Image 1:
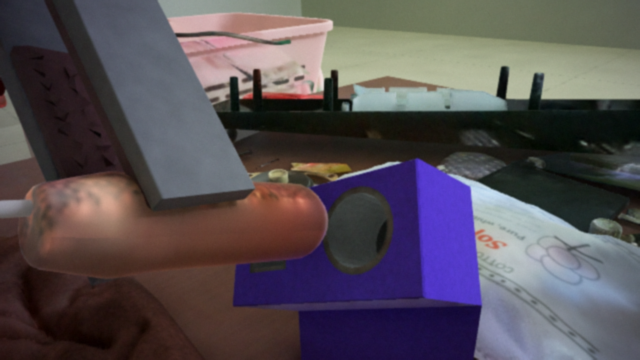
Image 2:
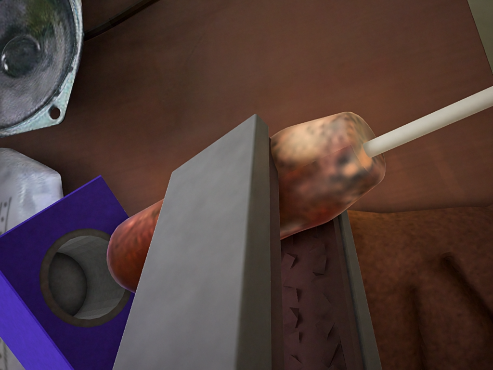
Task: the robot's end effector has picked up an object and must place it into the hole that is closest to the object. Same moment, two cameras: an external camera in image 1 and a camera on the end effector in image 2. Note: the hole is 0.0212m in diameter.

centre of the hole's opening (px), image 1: [355, 229]
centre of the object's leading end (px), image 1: [310, 220]
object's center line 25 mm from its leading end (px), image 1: [233, 223]
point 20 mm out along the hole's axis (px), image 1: [306, 215]
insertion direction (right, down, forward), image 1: [0.67, 0.25, 0.70]
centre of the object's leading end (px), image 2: [127, 264]
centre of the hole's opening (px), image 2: [89, 276]
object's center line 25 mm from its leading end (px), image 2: [203, 227]
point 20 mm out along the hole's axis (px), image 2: [128, 264]
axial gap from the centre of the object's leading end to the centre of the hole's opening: 18 mm
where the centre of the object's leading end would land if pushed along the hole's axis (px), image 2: [92, 274]
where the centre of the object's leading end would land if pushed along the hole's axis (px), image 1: [355, 232]
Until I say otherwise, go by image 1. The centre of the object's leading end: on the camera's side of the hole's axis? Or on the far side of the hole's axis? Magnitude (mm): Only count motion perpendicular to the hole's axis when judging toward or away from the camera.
0 mm
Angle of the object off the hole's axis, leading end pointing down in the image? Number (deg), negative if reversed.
-11
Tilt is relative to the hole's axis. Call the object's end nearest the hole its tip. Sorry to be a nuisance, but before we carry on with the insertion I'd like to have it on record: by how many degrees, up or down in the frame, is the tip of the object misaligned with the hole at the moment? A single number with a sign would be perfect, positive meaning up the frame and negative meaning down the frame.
+11°
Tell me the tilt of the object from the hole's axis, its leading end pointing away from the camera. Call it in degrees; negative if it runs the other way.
+6
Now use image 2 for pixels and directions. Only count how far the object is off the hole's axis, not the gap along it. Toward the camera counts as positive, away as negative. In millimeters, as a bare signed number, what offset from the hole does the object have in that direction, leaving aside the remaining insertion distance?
-1
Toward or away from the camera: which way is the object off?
Away from the camera
